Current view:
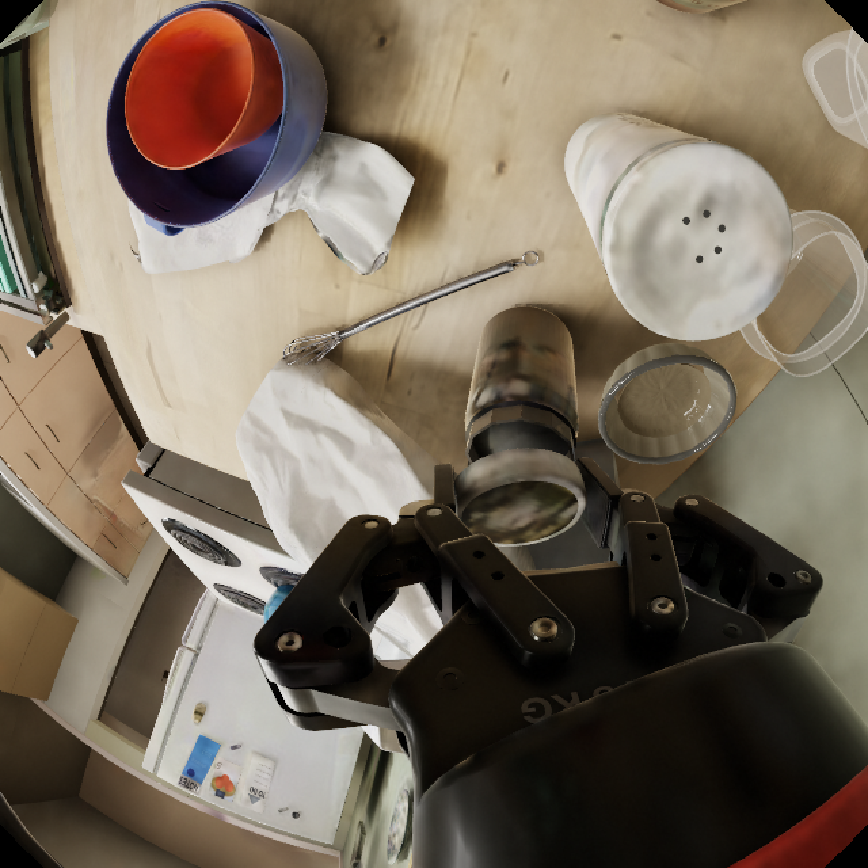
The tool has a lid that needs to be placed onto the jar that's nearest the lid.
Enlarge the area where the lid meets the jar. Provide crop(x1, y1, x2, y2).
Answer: crop(440, 370, 630, 560)
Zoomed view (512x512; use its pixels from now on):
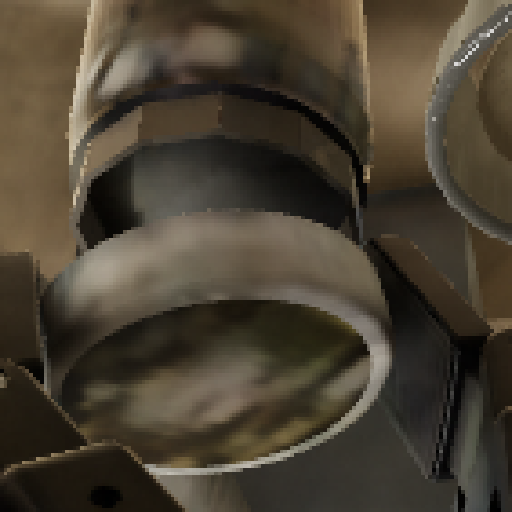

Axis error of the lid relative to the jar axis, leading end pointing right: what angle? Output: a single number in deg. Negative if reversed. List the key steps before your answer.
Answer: Leading end at (207, 326)
10 mm back along its center line: (214, 382)
If it were straight, that would be at (202, 382)
The difference has a component of 12.8 px right
At about 6.78 px/mm, that's 12.8 / 6.78 = 1.9 mm
Its back end leans asin(1.9 / 10) = 11° that way, so its leading end points left
So: -11

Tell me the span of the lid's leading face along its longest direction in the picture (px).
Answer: 354 px

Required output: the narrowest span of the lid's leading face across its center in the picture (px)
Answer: 206 px

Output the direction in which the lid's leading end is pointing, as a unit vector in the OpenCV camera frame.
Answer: [0.01, -0.73, 0.68]

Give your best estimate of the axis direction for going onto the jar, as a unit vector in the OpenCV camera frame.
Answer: [0.20, -0.73, 0.65]

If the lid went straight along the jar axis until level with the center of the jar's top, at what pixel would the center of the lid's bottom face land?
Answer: (215, 227)

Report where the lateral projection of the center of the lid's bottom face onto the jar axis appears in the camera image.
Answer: (206, 333)
